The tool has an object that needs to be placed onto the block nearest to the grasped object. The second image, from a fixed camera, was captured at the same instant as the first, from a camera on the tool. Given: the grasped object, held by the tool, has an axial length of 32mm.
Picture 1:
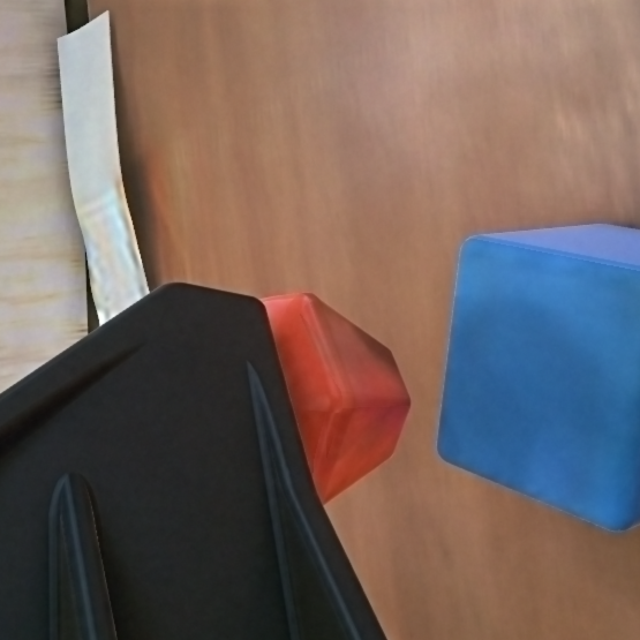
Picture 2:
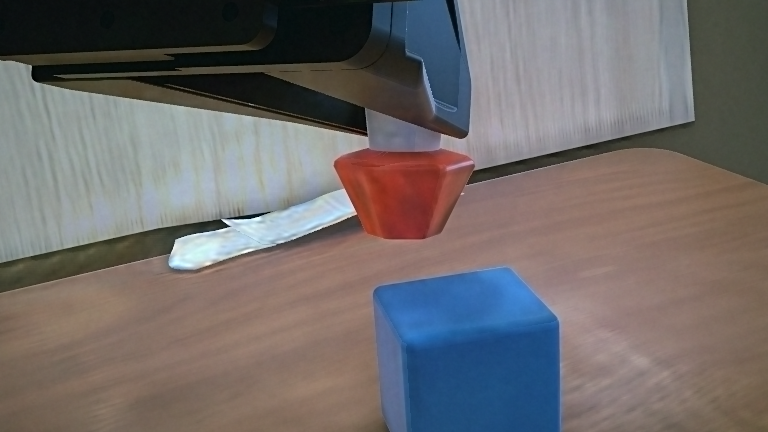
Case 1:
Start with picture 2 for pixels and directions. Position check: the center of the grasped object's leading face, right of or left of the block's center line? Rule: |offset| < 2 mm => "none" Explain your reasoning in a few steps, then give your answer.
Leading end at (403, 234), block at (461, 299)
Gap along the axis ≈ 8.6 mm
Pushed straight on, it lands at (406, 272)
Its miss has a component of 53.7 px left
Scale that way ≈ 4.94 px/mm
Offset = 53.7 / 4.94 = 10.9 mm
Answer: left

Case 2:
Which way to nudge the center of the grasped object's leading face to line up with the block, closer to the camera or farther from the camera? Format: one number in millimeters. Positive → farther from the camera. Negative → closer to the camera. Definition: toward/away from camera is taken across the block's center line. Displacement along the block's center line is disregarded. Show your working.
Picture 2: leading end at (403, 234), block at (461, 299)
Picture 1: leading end at (373, 403), block at (535, 378)
Let g be the gap along the axis, d the offset away from picture 2's camera, and s the offset to the right in picture 2
s ≈ -10.9 mm
In picture 2 it looks 13.9 mm out along the axis: 0.91 g + 0.42 d + 0.01 s = 13.9
In picture 1 it looks -1.5 mm across the axis (down is positive): -0.65 d - 0.76 s = -1.5
Solving: g = 8.4 mm, d = 15.1 mm
Answer: -15.1

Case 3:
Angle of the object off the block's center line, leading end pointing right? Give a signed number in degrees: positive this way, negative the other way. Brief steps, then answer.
Leading end at (403, 234)
20 mm back along its center line: (404, 137)
If it were straight, that would be at (397, 141)
The difference has a component of 6.4 px right
At about 4.95 px/mm, that's 6.4 / 4.95 = 1.3 mm
Its rear end leans asin(1.3 / 20) = 4° that way, so its leading end points left
Answer: -4

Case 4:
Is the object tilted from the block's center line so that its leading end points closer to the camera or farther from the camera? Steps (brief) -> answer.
If it were straight, the object would be seen about 69° from end-on
It's seen about 80° from end-on
Its rear end leans 80 - 69 = 11° farther from the camera, so its leading end points closer to the camera
Answer: closer
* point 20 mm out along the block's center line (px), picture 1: (422, 404)
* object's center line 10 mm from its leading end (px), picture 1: (308, 402)
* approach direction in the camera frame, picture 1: [0.78, -0.11, 0.61]
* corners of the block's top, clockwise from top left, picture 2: (370, 284), (512, 262), (561, 317), (403, 343)
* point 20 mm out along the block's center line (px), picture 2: (457, 203)
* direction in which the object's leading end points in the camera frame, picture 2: [0.00, 0.99, 0.15]
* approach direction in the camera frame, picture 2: [0.07, 0.94, 0.34]
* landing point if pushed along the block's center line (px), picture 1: (419, 393)

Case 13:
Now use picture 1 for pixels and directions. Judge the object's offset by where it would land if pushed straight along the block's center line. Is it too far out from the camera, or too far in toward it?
Too far out from the camera, 18.5 mm.

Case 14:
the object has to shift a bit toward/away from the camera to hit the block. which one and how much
toward, 18.5 mm
